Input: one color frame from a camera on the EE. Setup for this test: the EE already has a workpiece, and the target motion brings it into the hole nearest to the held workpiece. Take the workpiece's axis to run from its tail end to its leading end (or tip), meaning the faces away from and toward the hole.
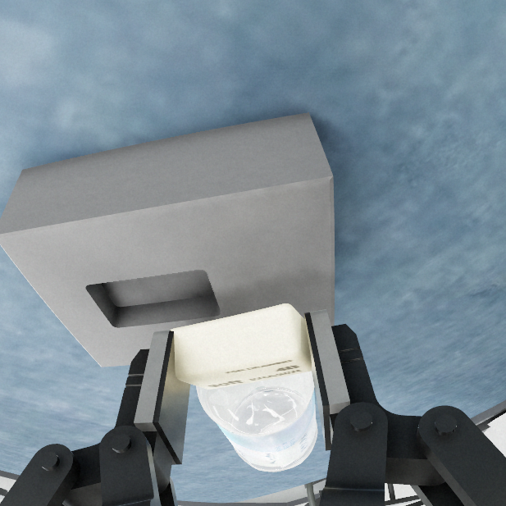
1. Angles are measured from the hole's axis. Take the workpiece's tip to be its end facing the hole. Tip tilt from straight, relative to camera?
12° toward the camera.

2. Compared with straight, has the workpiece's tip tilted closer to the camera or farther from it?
Closer to the camera.

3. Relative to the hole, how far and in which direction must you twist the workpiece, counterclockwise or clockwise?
Twist it 14° clockwise.

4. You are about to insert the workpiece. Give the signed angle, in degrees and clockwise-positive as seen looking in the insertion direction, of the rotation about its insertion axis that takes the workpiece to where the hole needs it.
+14°

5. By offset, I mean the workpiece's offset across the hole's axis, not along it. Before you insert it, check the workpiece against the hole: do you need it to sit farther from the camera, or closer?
Farther

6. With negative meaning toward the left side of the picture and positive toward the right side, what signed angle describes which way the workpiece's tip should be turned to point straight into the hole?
+2°

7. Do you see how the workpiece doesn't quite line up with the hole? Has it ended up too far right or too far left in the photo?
It's ended up too far right.

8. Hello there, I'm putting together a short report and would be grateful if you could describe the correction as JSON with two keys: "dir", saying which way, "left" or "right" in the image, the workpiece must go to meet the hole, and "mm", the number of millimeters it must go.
{"dir": "left", "mm": 28}

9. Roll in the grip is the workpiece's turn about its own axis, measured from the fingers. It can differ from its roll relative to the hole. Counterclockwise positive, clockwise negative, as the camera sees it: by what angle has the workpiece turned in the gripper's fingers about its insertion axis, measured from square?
14°
